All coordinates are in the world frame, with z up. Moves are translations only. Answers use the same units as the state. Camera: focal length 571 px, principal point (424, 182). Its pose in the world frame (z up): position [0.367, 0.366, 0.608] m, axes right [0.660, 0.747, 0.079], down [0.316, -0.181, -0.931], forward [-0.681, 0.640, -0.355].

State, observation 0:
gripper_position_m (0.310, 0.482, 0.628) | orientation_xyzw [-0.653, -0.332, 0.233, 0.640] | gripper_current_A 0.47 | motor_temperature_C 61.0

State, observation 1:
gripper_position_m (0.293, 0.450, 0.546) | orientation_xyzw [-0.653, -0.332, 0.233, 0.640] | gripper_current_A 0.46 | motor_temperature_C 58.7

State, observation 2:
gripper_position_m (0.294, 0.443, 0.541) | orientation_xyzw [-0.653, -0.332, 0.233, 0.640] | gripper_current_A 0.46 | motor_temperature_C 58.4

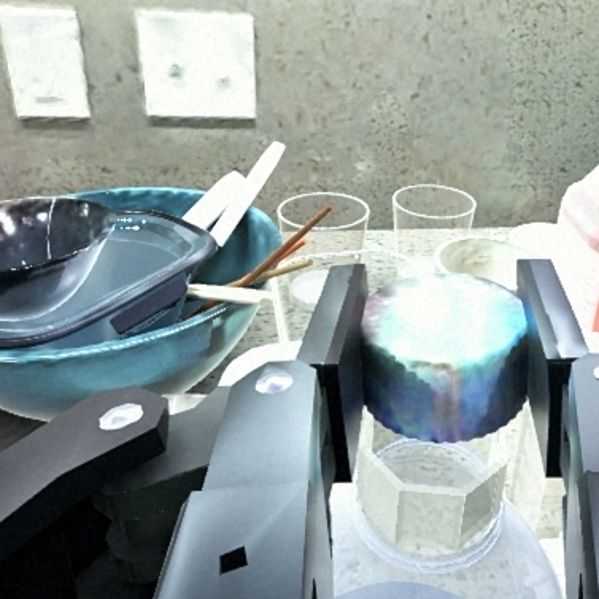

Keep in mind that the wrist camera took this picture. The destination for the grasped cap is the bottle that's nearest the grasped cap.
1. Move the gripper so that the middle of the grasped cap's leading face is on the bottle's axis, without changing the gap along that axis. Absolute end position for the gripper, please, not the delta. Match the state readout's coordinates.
(0.300, 0.435, 0.541)
